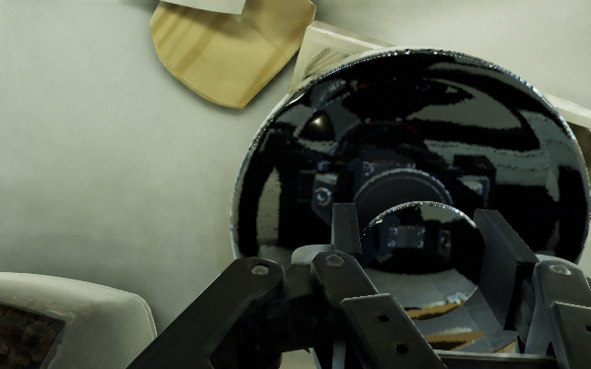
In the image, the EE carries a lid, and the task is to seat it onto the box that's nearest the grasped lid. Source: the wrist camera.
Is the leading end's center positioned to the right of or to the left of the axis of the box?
Left
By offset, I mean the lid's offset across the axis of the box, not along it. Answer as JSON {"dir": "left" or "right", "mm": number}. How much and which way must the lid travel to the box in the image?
{"dir": "right", "mm": 1.7}
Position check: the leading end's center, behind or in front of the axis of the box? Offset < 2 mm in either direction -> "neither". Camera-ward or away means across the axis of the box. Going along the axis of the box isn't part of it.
In front
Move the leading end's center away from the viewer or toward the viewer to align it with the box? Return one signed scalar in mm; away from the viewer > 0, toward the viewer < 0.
13.1
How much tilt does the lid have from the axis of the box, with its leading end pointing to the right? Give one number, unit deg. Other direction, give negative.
-3
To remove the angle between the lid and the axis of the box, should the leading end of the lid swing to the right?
Yes
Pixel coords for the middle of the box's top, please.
[408, 231]
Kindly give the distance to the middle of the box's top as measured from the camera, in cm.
21.2 cm
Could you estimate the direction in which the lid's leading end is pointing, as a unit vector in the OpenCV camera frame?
[0.05, -0.33, 0.94]
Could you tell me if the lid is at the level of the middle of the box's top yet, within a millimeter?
No
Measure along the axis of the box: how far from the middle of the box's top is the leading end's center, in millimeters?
10.7 mm
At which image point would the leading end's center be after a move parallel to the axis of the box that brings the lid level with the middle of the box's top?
[396, 204]
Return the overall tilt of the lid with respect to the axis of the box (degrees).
3
